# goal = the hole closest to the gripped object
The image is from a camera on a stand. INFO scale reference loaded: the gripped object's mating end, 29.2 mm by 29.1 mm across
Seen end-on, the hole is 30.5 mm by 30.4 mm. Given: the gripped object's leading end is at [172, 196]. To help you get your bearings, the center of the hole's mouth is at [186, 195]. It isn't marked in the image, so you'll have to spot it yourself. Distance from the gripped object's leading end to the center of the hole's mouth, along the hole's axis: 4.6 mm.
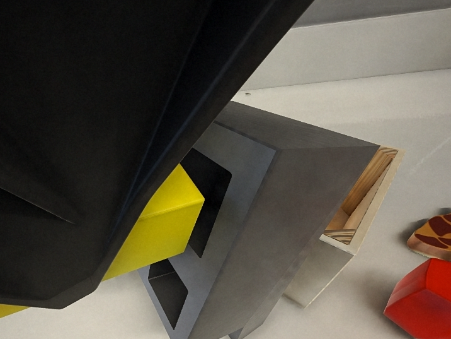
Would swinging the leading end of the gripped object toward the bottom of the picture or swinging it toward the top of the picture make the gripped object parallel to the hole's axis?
Down
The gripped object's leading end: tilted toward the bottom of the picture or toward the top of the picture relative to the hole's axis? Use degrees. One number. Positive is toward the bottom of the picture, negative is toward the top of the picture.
-7.9
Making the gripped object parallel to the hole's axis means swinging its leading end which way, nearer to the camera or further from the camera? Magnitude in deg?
Further, 6.9°
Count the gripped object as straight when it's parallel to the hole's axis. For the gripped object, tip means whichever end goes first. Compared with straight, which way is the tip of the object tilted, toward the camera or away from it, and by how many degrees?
Toward the camera, 6.9°
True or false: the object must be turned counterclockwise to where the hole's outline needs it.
True
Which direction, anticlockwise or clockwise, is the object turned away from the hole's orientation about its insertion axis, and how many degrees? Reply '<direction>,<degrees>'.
clockwise,15.2
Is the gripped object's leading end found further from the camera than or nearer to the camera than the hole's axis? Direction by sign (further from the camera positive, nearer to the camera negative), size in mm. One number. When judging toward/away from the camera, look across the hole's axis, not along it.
1.5
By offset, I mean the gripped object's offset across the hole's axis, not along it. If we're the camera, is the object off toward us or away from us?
away from us
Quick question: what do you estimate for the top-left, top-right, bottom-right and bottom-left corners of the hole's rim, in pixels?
[173, 134], [233, 173], [200, 259], [160, 208]
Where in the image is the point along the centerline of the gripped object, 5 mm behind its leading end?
[158, 200]
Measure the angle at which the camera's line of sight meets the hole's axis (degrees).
56.6°
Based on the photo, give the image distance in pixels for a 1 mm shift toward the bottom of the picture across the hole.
3.0
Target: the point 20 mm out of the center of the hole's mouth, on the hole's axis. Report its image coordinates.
[130, 203]
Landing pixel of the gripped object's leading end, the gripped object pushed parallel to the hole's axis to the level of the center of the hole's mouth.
[184, 194]
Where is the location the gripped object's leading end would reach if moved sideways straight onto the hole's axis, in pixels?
[175, 197]
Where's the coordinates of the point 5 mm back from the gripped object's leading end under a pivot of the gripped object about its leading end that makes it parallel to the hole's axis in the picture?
[159, 197]
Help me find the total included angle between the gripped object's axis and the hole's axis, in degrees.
10.4°
